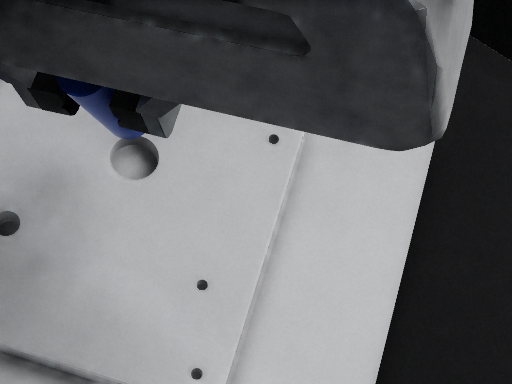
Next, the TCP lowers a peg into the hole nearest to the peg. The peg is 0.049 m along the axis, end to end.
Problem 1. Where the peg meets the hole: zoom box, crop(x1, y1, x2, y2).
crop(40, 0, 270, 230)
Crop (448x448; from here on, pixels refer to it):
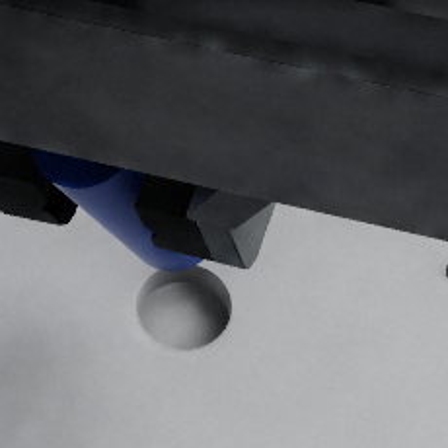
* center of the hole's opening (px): [183, 306]
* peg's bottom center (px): [175, 225]
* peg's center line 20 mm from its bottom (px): [140, 191]
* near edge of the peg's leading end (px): [178, 272]
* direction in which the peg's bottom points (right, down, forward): [0.15, 0.19, 0.97]
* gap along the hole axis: 3.38 cm
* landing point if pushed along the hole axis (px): [177, 313]
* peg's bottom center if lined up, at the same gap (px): [182, 218]

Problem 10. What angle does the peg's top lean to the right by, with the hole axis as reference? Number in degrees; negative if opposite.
-15

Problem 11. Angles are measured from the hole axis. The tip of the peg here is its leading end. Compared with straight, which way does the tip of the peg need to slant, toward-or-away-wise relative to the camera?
Toward the camera

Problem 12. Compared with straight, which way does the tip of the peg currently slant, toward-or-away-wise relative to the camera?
Away from the camera

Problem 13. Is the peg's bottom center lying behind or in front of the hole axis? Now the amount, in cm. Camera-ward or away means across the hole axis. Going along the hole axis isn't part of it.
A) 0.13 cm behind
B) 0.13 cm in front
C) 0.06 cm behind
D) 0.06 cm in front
B

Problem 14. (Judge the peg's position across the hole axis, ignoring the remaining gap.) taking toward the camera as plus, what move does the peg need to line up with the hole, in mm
-1.3 mm

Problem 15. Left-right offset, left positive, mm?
1.1 mm

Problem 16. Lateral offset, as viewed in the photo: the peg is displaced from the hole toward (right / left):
Left
